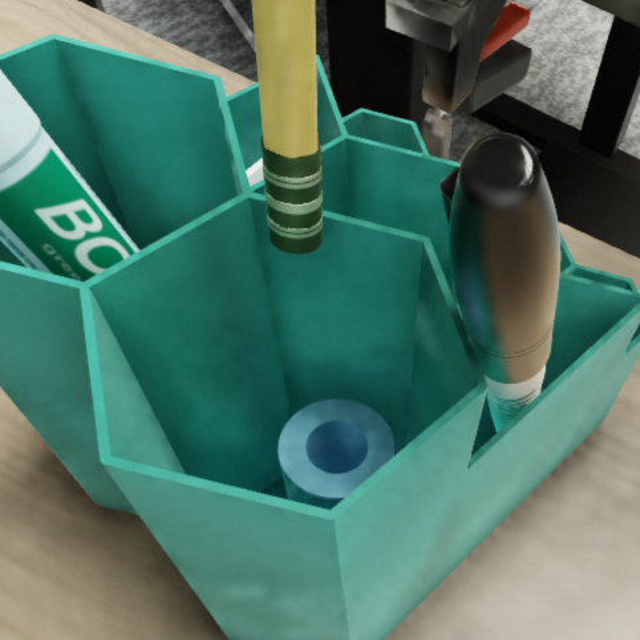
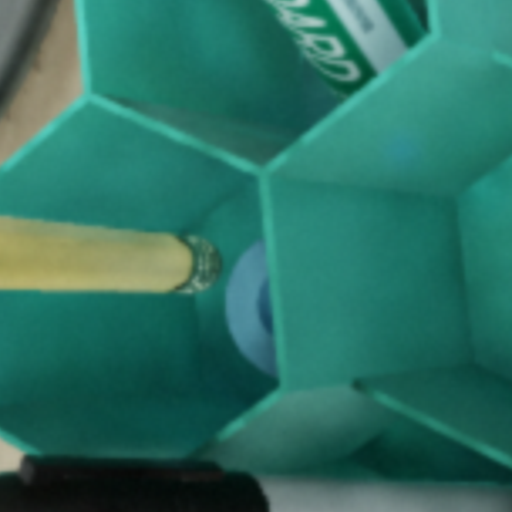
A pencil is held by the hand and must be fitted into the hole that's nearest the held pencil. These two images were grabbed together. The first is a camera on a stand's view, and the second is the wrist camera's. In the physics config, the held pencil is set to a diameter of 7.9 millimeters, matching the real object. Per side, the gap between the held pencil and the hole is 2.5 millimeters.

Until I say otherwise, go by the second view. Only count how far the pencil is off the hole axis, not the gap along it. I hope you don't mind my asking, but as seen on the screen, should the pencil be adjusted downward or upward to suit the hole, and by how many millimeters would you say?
Downward, 6.1 mm

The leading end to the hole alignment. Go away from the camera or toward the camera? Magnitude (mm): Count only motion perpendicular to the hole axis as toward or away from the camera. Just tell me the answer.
Away, 5.2 mm

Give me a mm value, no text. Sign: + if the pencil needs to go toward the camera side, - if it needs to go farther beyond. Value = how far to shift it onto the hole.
-5.2

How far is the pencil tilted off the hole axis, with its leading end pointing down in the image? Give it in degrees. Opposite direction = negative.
0

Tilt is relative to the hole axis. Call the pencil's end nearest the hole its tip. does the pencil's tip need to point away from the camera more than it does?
no
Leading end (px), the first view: (296, 239)
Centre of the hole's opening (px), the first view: (337, 446)
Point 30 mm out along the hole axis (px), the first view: (328, 357)
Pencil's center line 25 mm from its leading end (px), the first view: (286, 59)
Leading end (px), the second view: (195, 264)
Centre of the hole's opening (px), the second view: (295, 304)
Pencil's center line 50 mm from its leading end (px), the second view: (76, 257)
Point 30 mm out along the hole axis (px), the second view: (218, 307)
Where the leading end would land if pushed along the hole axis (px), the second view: (325, 266)
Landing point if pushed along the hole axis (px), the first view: (319, 418)
